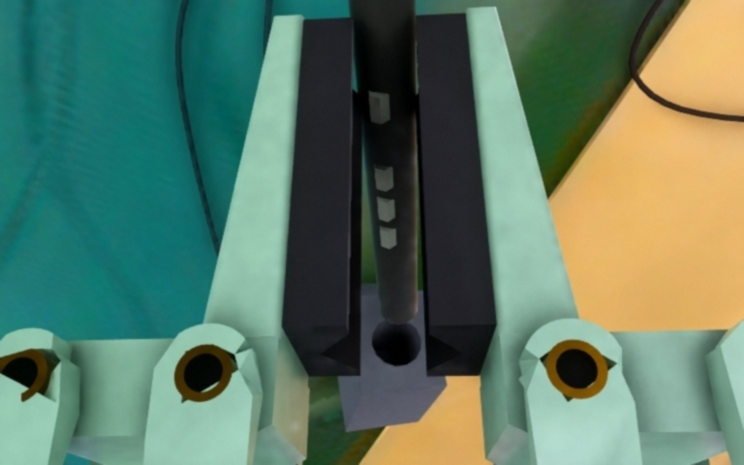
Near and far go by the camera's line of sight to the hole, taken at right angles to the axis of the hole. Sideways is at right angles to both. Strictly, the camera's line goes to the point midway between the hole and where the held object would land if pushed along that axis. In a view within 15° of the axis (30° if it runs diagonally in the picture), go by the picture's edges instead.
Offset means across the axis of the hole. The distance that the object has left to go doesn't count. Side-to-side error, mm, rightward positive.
-3.2 mm

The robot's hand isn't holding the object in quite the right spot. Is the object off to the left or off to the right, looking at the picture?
It's off to the left.

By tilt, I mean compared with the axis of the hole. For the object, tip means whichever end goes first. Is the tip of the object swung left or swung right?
It's swung right.

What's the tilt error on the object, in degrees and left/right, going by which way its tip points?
13° right

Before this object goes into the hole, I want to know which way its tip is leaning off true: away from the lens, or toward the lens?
Toward the lens

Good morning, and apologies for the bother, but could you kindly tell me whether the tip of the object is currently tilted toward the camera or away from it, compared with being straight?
Toward
